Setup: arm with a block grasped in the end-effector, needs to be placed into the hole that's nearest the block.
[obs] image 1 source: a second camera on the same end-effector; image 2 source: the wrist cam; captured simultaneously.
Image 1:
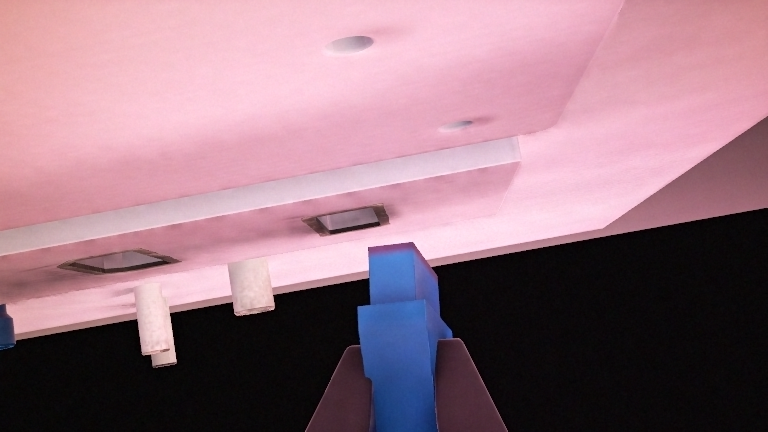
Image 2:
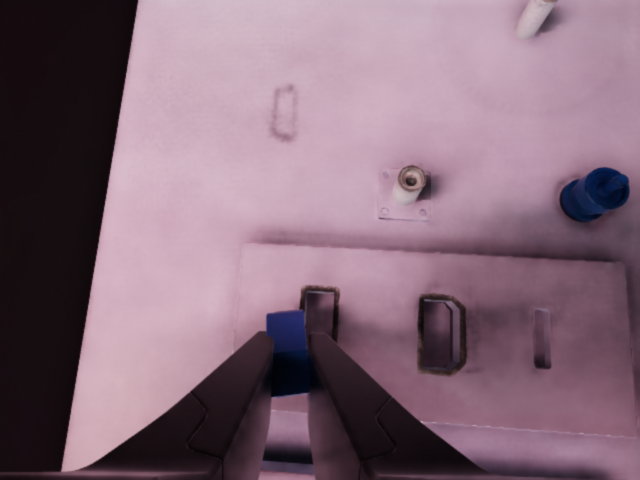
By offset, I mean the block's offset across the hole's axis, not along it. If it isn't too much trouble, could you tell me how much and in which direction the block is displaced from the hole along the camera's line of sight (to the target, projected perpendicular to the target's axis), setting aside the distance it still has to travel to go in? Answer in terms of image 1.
5.7 mm toward the camera

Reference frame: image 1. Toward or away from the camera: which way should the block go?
Away from the camera

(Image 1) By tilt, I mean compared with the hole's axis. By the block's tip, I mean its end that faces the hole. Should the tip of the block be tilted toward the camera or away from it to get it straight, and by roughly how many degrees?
Toward the camera, 12°

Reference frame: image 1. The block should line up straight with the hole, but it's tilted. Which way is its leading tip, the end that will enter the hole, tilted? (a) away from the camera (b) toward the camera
a

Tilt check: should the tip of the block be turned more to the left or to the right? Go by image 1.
left

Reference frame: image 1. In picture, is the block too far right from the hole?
Yes
